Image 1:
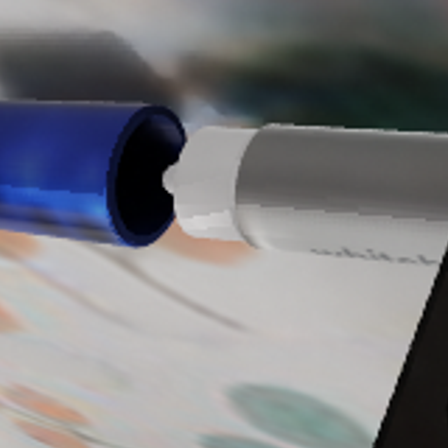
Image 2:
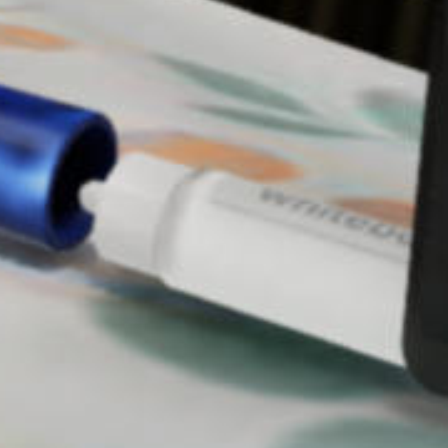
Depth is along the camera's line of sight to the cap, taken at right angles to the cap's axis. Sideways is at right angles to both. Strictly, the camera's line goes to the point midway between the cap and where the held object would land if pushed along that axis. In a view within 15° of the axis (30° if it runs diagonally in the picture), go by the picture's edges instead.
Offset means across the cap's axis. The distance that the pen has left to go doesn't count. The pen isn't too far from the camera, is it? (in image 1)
Yes, it is.
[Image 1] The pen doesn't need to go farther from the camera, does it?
No, it doesn't.
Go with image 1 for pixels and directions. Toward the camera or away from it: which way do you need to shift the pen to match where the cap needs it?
Toward
